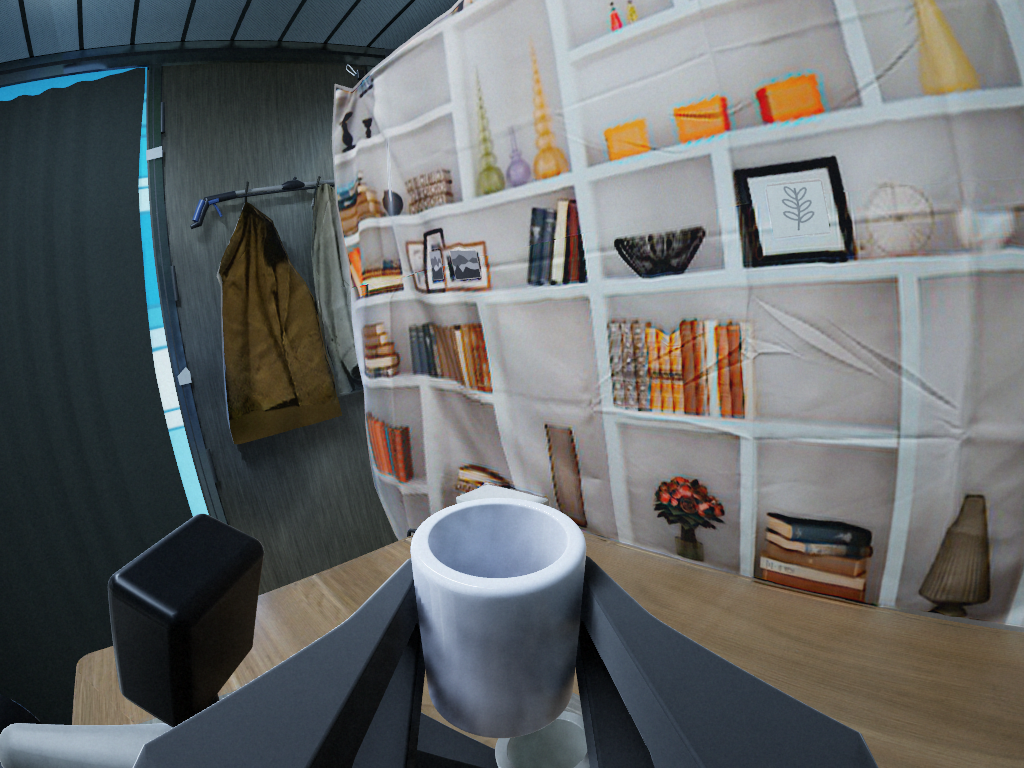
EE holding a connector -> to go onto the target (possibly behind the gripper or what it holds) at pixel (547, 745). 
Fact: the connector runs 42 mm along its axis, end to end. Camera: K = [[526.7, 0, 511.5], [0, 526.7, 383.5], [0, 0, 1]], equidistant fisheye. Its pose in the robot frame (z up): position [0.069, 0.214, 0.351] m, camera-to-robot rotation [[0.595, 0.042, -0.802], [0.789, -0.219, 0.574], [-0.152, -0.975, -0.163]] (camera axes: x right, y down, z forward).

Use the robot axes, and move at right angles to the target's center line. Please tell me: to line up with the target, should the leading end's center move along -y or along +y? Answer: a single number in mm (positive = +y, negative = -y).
4

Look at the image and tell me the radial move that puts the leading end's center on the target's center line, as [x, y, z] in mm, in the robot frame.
[8.6, 4.0, 0.0]

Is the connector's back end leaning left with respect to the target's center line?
no

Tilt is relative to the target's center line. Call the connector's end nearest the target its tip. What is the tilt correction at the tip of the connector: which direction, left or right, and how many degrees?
Right, 8°

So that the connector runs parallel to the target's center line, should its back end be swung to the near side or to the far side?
far side

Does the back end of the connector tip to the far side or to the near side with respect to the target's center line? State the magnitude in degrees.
7 degrees to the near side

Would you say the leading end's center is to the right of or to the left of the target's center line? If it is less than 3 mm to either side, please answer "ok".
left

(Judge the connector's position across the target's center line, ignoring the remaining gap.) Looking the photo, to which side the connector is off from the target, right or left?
Left

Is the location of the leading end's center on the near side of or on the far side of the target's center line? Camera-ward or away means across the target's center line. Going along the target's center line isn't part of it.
far side

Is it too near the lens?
No

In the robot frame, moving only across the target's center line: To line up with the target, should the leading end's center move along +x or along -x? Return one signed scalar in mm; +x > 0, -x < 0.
9

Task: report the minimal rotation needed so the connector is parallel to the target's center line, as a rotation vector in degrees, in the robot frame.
[3, -10, 0]

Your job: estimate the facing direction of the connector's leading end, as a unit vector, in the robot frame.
[-0.18, -0.05, -0.98]

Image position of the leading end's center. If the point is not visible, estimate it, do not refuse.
(500, 684)

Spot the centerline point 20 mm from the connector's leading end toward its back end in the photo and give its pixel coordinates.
(499, 623)

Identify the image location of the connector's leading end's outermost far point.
(493, 637)

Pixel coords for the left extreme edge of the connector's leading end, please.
(428, 689)

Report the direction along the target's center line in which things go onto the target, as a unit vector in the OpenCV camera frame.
[0.15, 0.97, 0.16]

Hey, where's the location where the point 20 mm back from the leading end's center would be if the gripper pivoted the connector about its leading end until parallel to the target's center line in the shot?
(485, 617)

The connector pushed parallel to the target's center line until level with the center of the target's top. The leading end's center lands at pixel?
(513, 736)

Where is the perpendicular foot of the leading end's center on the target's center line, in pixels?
(537, 693)
